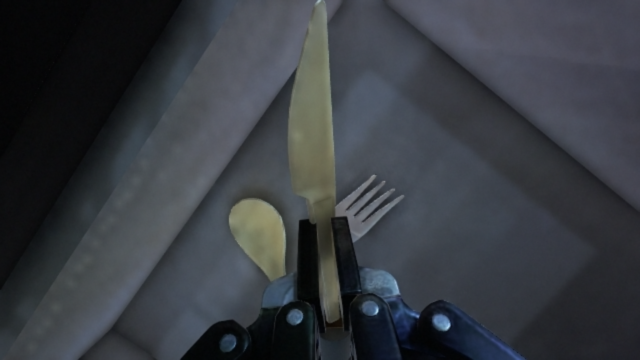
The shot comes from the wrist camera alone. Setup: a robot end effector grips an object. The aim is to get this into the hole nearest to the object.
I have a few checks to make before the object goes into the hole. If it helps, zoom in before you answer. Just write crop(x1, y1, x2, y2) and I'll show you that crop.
crop(270, 260, 370, 360)
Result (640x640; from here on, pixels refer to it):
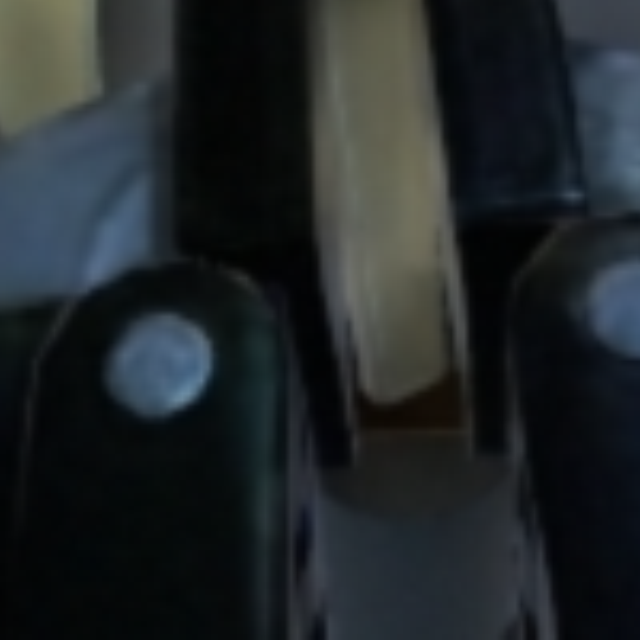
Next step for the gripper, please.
Twist the object 26° clockwise, as seen from its tail end. Then slide it straight in.
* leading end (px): (404, 384)
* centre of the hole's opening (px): (403, 398)
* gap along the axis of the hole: 2.1 mm
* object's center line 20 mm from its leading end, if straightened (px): (396, 241)
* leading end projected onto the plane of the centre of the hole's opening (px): (405, 398)
